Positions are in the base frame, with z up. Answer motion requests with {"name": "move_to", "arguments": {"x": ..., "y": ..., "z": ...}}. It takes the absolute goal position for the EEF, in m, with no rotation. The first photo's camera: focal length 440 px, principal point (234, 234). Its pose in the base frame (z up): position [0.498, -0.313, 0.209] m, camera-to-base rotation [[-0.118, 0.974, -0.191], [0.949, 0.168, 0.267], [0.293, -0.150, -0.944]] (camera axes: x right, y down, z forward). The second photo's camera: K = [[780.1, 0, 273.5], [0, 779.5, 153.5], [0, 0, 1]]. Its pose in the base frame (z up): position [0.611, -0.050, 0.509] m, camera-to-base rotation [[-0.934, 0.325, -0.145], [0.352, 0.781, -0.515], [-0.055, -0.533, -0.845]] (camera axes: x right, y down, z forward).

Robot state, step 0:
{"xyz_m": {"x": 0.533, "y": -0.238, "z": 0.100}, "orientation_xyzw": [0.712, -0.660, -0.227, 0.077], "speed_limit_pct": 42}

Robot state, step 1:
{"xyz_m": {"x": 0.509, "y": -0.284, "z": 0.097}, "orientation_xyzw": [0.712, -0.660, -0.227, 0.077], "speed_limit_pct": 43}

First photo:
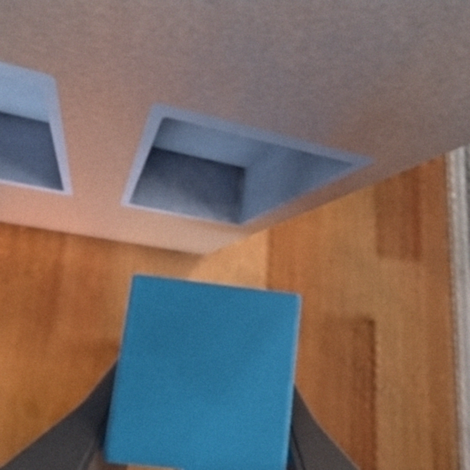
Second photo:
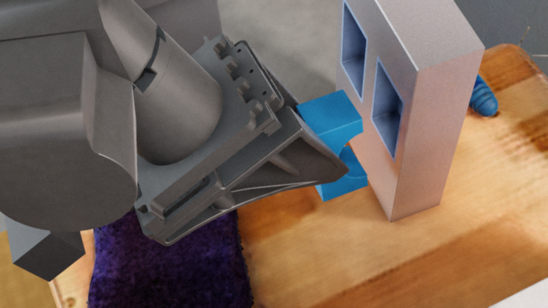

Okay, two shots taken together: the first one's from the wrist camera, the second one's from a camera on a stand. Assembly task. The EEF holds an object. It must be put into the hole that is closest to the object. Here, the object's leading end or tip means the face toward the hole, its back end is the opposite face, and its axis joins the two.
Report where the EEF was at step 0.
{"x": 0.533, "y": -0.238, "z": 0.100}
